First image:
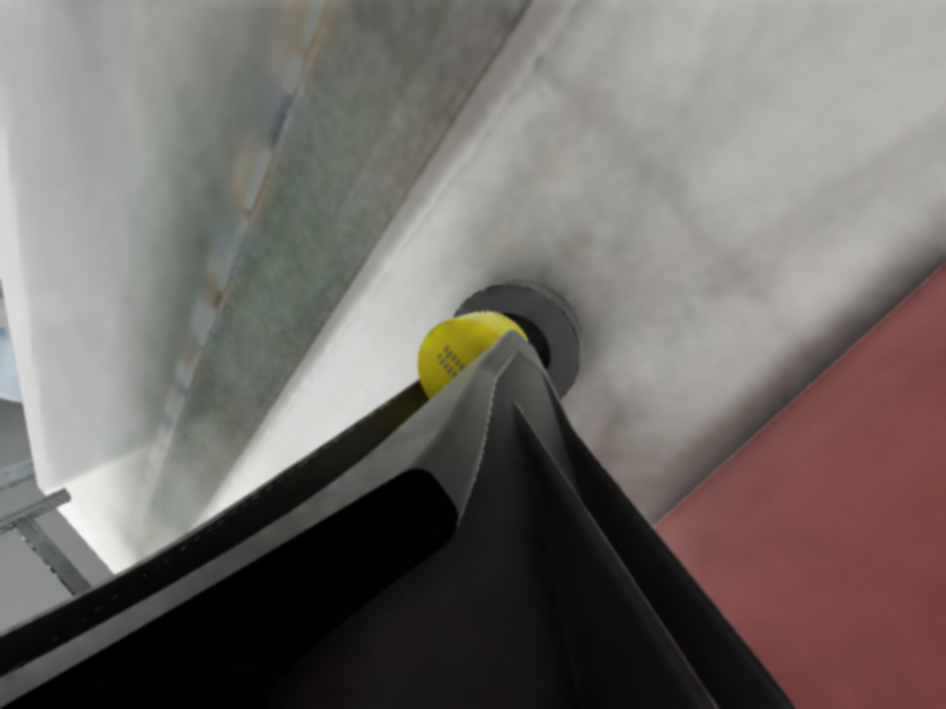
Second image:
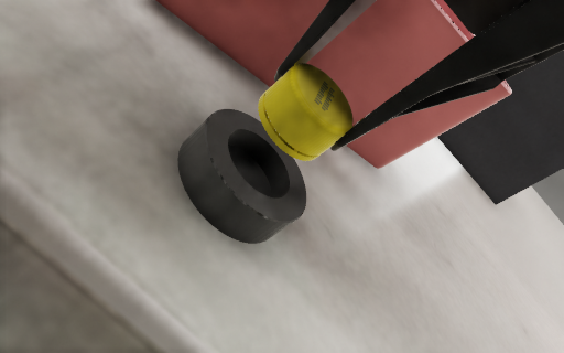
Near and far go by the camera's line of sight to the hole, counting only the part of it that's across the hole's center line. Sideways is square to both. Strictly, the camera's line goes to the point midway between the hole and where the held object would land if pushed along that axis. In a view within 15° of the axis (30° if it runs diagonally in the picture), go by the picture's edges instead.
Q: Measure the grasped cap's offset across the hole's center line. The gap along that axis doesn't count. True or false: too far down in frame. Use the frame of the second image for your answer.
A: False
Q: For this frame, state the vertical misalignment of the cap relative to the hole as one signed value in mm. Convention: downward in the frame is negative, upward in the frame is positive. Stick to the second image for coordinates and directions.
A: +4 mm
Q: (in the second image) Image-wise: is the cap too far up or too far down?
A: Too far up
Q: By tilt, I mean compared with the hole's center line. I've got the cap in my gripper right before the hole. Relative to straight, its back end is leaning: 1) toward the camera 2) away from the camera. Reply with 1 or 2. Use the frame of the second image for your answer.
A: 1
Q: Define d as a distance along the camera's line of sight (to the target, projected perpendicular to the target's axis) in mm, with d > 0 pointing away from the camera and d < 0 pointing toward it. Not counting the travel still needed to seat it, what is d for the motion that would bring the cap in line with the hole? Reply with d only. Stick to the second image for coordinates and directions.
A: 6
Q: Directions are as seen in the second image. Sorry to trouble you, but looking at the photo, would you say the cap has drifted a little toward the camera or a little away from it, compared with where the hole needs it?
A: toward
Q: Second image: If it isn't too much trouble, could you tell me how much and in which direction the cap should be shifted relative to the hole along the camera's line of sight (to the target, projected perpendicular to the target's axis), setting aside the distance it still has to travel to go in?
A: 6 mm away from the camera
